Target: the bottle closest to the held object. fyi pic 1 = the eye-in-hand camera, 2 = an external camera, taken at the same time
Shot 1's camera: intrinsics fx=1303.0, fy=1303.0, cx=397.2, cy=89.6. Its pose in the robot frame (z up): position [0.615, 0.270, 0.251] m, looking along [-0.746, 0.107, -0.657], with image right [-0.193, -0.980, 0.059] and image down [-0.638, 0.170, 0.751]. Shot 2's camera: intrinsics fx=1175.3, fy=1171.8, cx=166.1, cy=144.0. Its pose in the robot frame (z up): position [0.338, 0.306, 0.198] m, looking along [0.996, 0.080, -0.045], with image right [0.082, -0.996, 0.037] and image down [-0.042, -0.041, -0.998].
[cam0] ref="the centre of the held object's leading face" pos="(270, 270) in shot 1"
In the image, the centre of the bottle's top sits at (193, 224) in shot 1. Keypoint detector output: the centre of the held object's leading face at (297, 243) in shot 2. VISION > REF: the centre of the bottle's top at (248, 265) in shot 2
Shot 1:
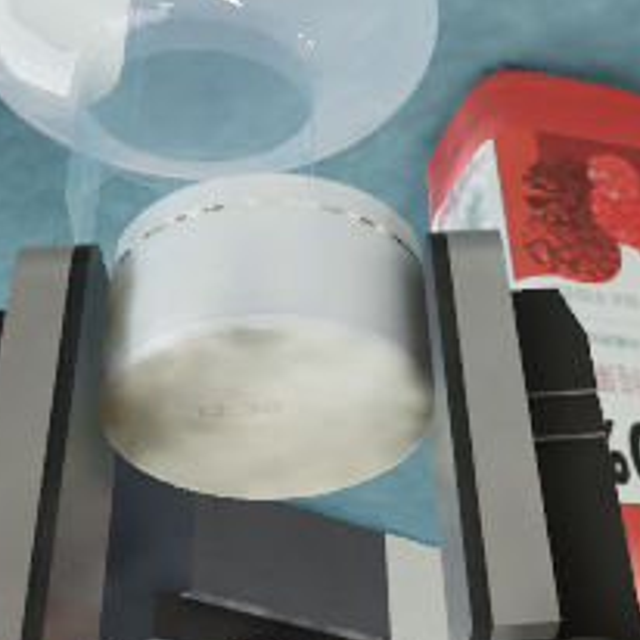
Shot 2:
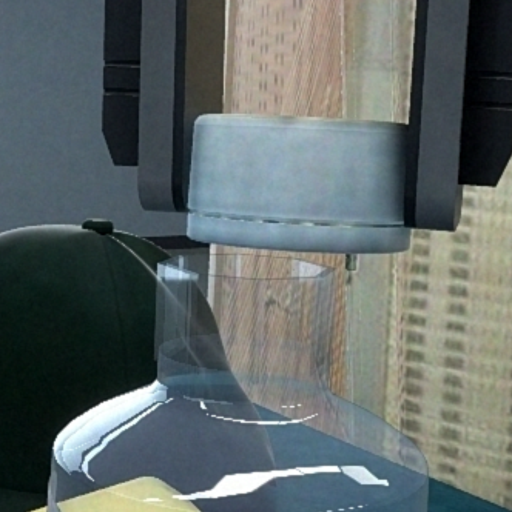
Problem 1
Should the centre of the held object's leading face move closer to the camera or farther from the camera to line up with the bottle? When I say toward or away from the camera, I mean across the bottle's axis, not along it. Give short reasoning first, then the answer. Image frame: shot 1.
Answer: Shot 1: leading end at (270, 270), bottle at (193, 224)
Shot 2: leading end at (297, 243), bottle at (248, 265)
Let g be the gap along the axis, d the offset away from shot 1's camera, and s the offset to the right in shot 1
s ≈ 7.9 mm
In shot 1 it looks 4.5 mm out along the axis: 0.82 g + 0.58 d - 0.02 s = 4.5
In shot 2 it looks 3.6 mm out along the axis: 0.99 g - 0.14 d - 0.04 s = 3.6
Solving: g = 4.2 mm, d = 2.0 mm
=> Closer

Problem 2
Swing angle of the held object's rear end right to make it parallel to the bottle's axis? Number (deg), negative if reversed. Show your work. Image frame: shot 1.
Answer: Leading end at (270, 270)
10 mm back along its center line: (269, 354)
If it were straight, that would be at (269, 357)
The difference has a component of 0.7 px left
At about 10.36 px/mm, that's 0.7 / 10.36 = 0.1 mm
Its rear end leans asin(0.1 / 10) = 1° that way, so its leading end points right
=> 1

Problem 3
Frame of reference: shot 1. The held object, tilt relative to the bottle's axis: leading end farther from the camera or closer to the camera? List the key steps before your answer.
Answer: If it were straight, the held object would be seen about 57° from end-on
It's seen about 54° from end-on
Its rear end leans 57 - 54 = 3° closer to the camera, so its leading end points farther from the camera
=> Farther

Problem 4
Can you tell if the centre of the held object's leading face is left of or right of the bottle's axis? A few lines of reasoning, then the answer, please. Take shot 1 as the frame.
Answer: Leading end at (270, 270), bottle at (193, 224)
Gap along the axis ≈ 4.2 mm
Pushed straight on, it lands at (270, 236)
Its miss has a component of 77.0 px right
Scale that way ≈ 9.75 px/mm
Offset = 77.0 / 9.75 = 7.9 mm
=> Right
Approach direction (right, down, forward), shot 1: [-0.06, -0.75, 0.66]
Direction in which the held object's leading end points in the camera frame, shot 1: [-0.06, -0.72, 0.69]
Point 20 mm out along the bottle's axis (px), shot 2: (253, 130)
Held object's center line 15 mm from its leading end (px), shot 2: (302, 138)
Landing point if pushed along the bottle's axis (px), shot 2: (296, 272)
